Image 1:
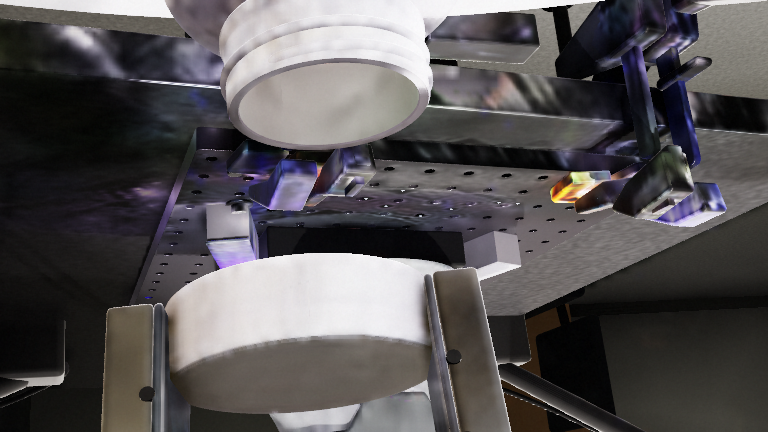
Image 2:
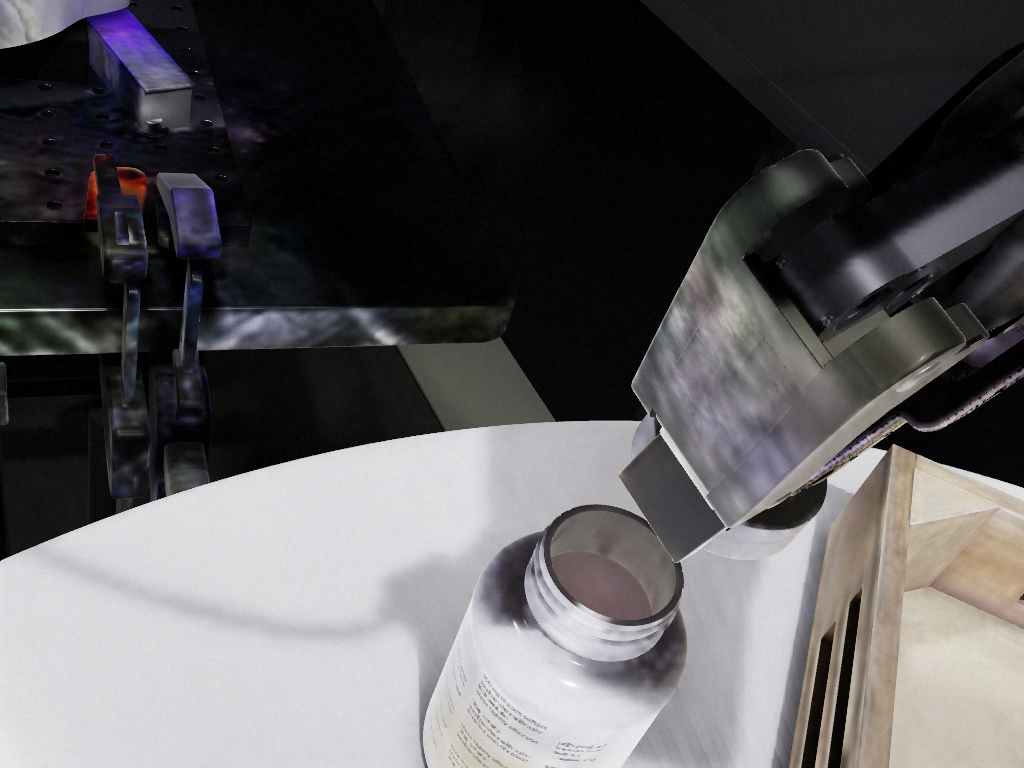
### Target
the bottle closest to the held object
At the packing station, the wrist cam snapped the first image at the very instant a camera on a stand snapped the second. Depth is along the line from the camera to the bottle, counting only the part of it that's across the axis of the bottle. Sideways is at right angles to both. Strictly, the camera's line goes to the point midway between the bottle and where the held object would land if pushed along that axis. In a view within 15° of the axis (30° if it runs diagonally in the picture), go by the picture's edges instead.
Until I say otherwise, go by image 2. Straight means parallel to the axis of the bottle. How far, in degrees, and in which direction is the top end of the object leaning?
6° to the right
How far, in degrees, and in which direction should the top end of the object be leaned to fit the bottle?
6° to the left
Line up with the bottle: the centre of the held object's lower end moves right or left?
left
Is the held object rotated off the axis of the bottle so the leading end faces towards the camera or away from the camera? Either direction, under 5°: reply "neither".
neither
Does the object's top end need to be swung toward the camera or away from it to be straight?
The top end needs to be swung away from the camera.
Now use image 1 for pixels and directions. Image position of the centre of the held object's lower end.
(301, 306)
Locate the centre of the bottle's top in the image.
(329, 108)
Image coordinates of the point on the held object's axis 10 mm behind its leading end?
(306, 371)
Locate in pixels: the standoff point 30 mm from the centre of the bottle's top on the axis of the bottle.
(347, 275)
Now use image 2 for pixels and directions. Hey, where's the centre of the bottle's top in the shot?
(614, 562)
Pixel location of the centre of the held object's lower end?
(717, 477)
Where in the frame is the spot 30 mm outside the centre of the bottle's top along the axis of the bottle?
(657, 481)
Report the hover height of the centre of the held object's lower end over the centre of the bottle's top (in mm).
36 mm
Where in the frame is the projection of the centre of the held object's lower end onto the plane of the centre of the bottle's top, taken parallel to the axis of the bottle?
(658, 575)
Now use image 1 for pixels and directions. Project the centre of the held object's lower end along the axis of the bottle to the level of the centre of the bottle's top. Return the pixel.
(283, 90)
